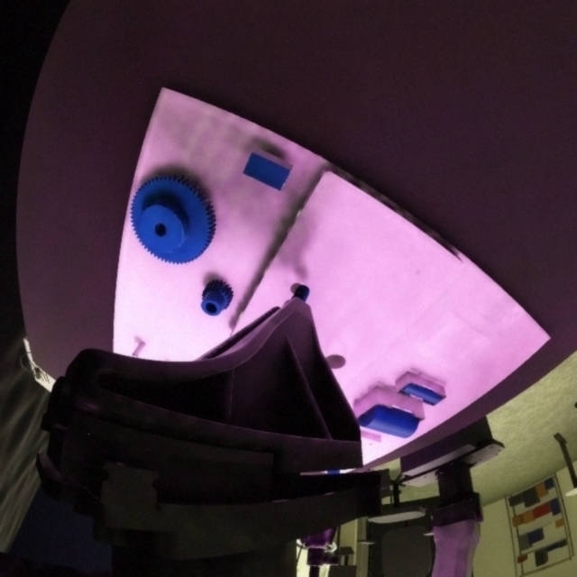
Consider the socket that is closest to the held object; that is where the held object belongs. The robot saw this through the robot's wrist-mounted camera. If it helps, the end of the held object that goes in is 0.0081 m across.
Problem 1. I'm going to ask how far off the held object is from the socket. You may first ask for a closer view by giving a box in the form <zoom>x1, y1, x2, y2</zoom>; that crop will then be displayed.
<zoom>240, 230, 340, 330</zoom>
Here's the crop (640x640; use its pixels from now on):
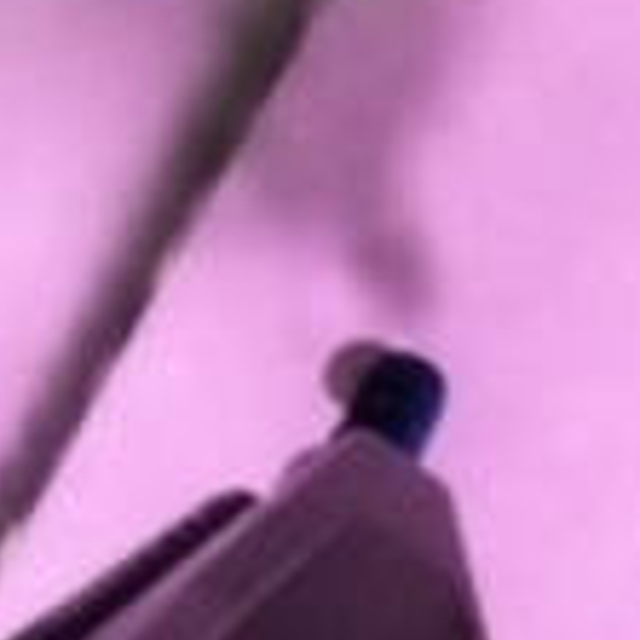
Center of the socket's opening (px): [366, 378]
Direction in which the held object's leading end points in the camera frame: [0.29, -0.49, 0.83]
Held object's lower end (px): [405, 387]
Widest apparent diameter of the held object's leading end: 86 px
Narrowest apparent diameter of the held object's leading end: 72 px
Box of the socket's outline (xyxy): [323, 341, 410, 414]
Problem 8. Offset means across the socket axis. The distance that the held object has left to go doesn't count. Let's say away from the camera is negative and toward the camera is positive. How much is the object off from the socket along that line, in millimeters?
+6.1 mm
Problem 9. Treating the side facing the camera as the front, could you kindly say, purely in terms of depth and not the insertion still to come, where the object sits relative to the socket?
In front of it
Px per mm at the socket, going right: 9.9
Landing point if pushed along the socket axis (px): [413, 334]
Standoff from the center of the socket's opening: 0.0092 m
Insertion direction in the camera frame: [0.12, -0.56, 0.82]
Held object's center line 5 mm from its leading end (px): [392, 414]
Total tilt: 10.2 degrees
